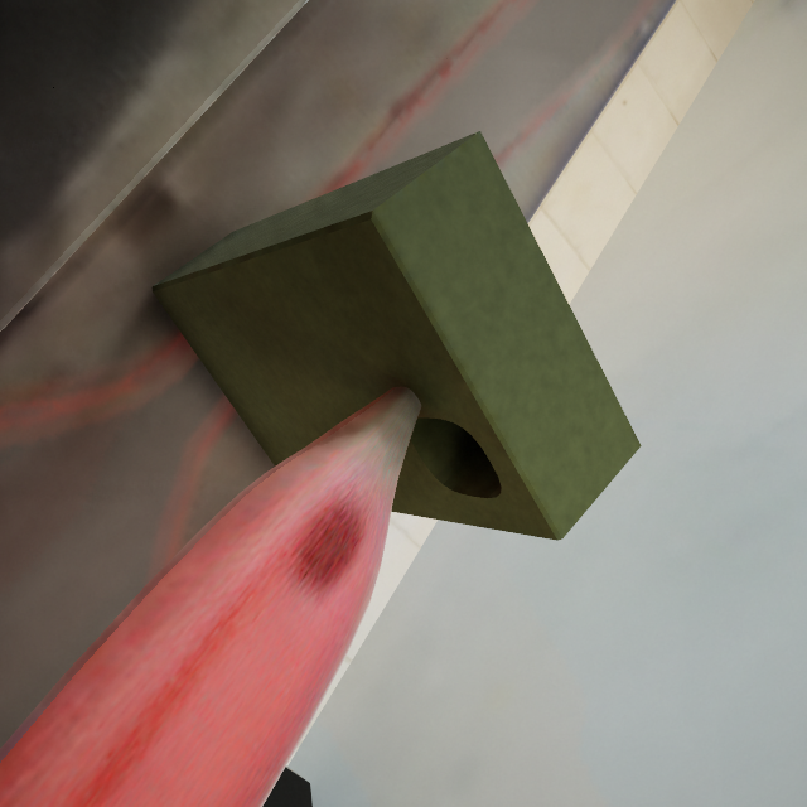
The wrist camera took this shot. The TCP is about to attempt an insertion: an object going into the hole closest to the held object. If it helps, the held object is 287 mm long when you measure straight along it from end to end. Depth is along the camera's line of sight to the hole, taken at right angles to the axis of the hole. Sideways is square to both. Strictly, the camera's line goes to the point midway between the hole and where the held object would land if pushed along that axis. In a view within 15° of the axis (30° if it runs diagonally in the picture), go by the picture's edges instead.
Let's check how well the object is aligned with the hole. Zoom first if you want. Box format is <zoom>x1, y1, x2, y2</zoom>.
<zoom>210, 230, 620, 640</zoom>
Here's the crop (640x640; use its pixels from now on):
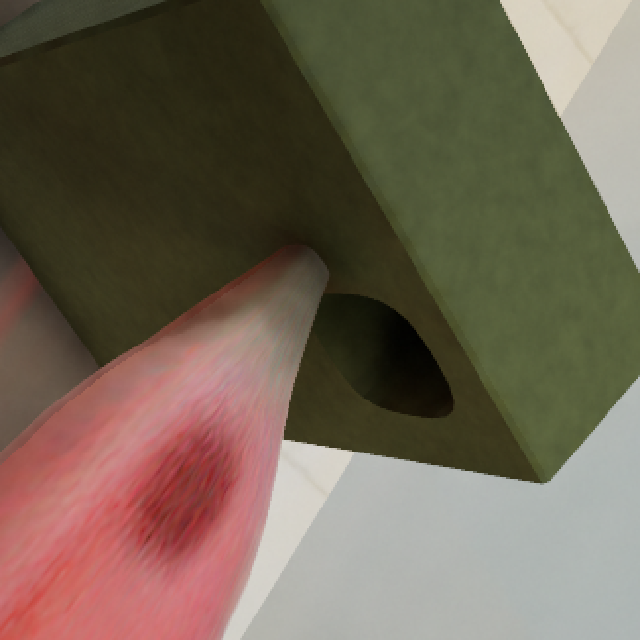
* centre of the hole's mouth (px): (378, 356)
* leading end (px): (304, 262)
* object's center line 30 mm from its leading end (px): (81, 546)
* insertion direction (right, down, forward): [0.65, -0.60, 0.46]
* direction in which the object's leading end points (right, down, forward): [0.51, -0.66, 0.55]
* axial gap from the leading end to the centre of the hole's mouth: 0.5 mm
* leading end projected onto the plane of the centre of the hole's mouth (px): (308, 259)
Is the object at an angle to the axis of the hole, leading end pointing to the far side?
yes
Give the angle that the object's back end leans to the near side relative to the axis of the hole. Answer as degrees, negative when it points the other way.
5.9
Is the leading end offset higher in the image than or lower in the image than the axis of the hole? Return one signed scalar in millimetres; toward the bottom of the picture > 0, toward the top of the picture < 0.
-9.7
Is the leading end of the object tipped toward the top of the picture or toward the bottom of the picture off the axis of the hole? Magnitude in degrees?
up, 8.2 deg
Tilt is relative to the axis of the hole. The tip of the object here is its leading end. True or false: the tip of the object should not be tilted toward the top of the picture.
True
